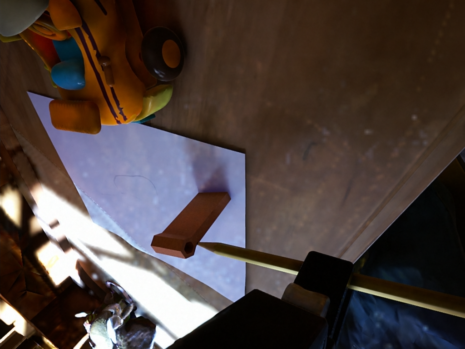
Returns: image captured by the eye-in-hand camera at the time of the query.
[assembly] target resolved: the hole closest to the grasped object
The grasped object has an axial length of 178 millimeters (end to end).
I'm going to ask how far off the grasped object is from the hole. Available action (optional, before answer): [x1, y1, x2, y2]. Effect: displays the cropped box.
[150, 200, 250, 300]
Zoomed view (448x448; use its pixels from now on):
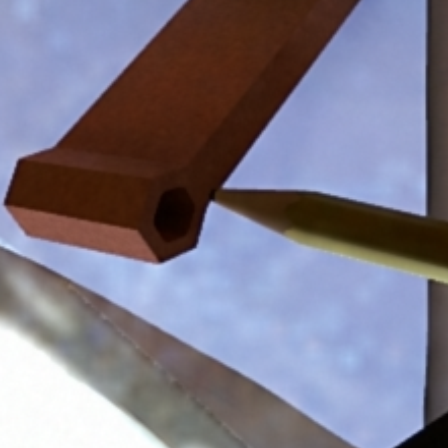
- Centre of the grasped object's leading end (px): [210, 194]
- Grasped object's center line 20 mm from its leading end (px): [323, 221]
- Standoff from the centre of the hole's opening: 0.82 cm
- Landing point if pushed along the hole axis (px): [173, 188]

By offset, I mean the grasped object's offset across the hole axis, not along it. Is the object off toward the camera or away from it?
toward

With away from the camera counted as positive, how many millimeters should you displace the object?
1.3 mm

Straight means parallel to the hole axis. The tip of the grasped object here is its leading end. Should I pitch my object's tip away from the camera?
Yes.

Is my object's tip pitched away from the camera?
No.

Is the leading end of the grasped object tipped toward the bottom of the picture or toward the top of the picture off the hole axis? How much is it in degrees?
Up, 3°

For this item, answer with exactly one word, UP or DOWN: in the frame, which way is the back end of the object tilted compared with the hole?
DOWN

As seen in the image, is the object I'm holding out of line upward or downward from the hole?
upward
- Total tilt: 10°
